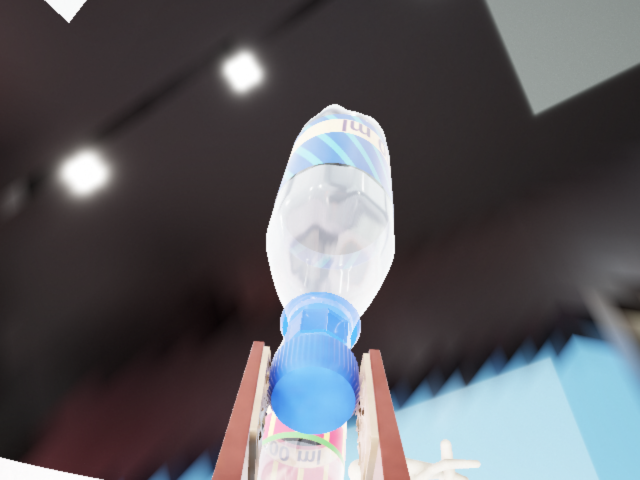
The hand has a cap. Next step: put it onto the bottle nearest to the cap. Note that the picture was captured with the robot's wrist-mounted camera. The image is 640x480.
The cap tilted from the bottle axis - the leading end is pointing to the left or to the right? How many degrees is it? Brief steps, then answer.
Leading end at [314, 371]
10 mm back along its center line: [313, 389]
If it were straight, that would be at [312, 392]
The difference has a component of 1.4 px to the right
At about 3.03 px/mm, that's 1.4 / 3.03 = 0.5 mm
Its rear end leans asin(0.5 / 10) = 3° that way, so its leading end points to the left
So: left, 3 degrees
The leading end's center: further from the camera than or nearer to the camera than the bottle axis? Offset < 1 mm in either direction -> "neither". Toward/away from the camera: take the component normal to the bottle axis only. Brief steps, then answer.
Leading end at [314, 371], bottle at [316, 354]
Gap along the axis ≈ 12.0 mm
Pushed straight on, it lands at [317, 348]
Its miss has a component of 6.4 px nearer to the camera
Scale that way ≈ 2.1 px/mm
Offset = 6.4 / 2.1 = 3.0 mm
So: nearer
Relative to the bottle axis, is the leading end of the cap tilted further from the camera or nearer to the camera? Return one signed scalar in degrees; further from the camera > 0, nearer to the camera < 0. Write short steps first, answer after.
Leading end at [314, 371]
10 mm back along its center line: [313, 389]
If it were straight, that would be at [312, 392]
The difference has a component of 2.6 px nearer to the camera
At about 2.22 px/mm, that's 2.6 / 2.22 = 1.2 mm
Its rear end leans asin(1.2 / 10) = 7° that way, so its leading end points further from the camera
So: 7
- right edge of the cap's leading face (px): [358, 375]
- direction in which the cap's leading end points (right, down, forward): [0.02, -0.40, 0.92]
